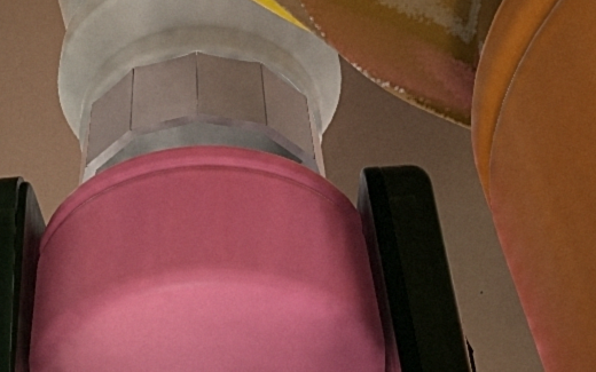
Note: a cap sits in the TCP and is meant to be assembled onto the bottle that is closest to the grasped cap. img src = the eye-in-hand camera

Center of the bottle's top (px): [202, 207]
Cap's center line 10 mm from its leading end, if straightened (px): [205, 329]
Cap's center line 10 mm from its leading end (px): [206, 328]

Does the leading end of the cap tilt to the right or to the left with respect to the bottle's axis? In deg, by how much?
0.6° left

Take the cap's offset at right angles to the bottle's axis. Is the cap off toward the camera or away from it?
toward
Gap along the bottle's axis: 14 mm
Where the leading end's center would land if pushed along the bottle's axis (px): [202, 177]
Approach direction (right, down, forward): [0.00, -0.66, 0.75]
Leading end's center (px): [204, 260]

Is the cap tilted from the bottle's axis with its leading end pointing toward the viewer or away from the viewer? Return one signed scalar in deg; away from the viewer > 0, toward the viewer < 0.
+0.9
